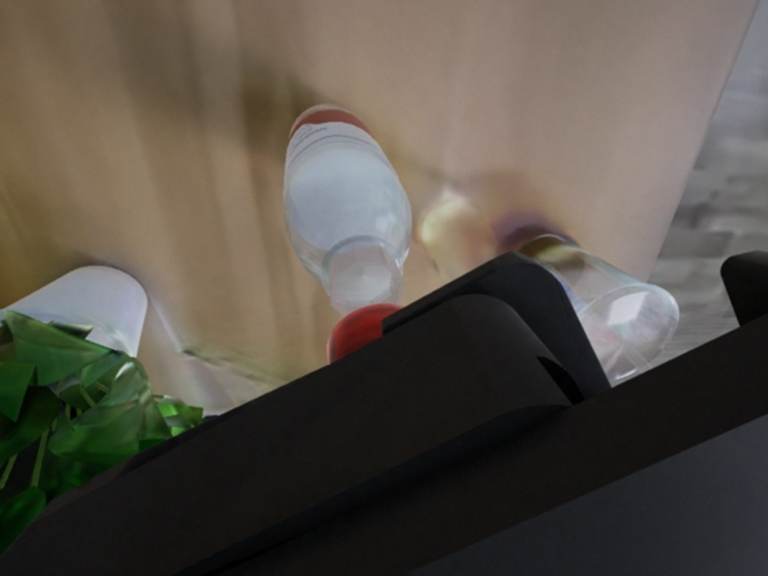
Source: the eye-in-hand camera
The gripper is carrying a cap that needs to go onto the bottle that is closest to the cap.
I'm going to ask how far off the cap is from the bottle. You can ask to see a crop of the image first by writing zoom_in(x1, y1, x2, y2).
zoom_in(270, 200, 470, 400)
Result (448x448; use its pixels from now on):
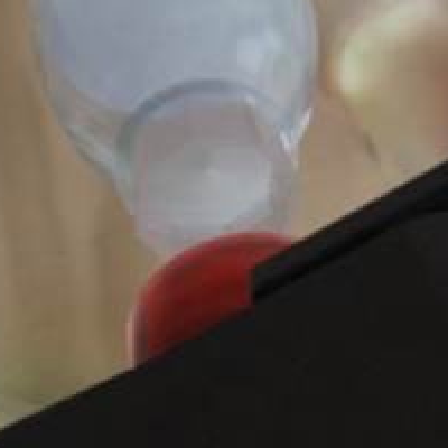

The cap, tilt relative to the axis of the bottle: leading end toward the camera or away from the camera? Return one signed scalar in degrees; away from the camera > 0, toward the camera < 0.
0
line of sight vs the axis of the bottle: 34°
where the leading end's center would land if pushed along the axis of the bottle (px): (219, 220)
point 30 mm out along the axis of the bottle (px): (249, 330)
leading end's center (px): (247, 329)
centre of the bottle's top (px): (217, 210)

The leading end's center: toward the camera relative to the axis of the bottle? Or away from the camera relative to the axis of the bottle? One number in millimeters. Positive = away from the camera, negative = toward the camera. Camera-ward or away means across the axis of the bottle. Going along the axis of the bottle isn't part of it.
2.1

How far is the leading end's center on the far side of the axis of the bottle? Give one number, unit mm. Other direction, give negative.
2.1
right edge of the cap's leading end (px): (362, 299)
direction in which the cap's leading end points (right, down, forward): [-0.16, -0.53, 0.84]
